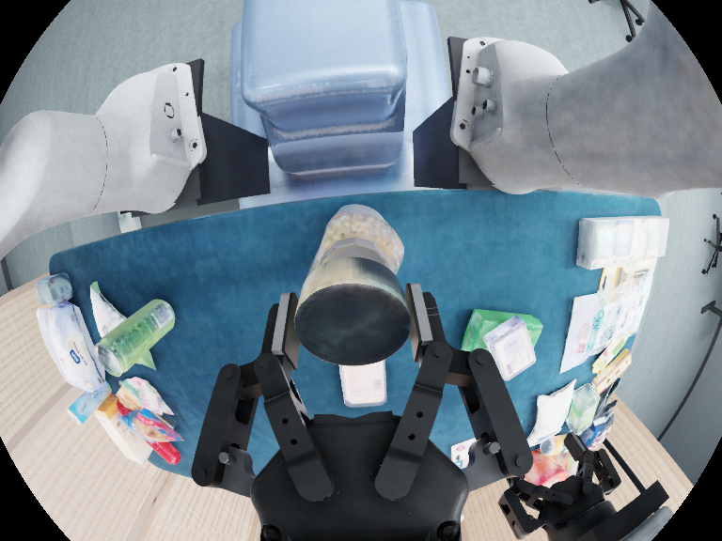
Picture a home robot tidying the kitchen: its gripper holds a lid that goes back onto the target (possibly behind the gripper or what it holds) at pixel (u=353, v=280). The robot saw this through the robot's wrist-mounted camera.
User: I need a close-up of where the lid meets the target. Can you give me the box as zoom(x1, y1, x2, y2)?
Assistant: zoom(260, 210, 430, 380)
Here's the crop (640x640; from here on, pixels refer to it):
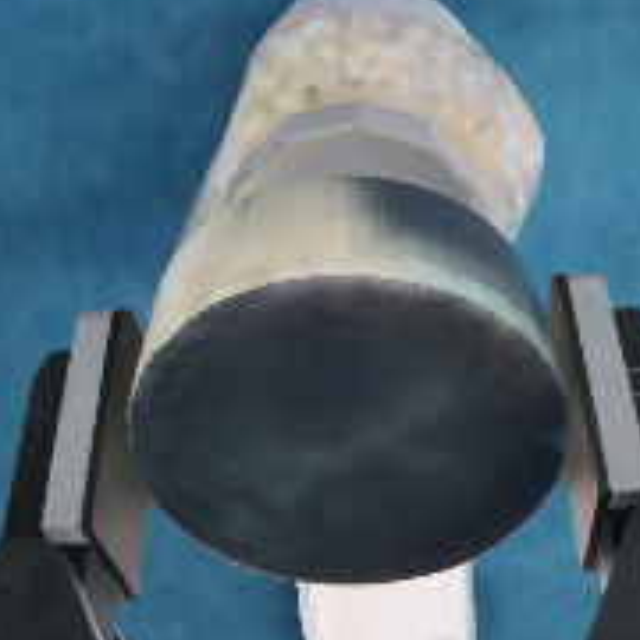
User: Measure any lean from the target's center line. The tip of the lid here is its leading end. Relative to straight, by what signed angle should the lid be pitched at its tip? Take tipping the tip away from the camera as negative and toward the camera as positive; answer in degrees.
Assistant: -14.3°
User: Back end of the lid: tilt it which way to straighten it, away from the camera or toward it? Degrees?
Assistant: Toward the camera, 14.3°
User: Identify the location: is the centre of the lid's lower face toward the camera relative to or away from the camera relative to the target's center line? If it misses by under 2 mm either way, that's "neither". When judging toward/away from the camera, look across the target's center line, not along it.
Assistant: neither
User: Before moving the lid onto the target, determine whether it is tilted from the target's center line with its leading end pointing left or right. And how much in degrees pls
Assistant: 1.6° left
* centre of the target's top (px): (353, 263)
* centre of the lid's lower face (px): (347, 344)
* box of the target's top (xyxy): [210, 123, 495, 389]
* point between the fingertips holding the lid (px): (344, 339)
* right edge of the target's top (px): (497, 268)
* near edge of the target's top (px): (358, 122)
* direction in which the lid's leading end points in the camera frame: [-0.03, -0.54, 0.84]
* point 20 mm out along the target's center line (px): (351, 303)
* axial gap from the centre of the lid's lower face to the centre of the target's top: 38 mm
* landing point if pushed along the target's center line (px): (351, 260)
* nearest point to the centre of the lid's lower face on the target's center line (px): (350, 347)
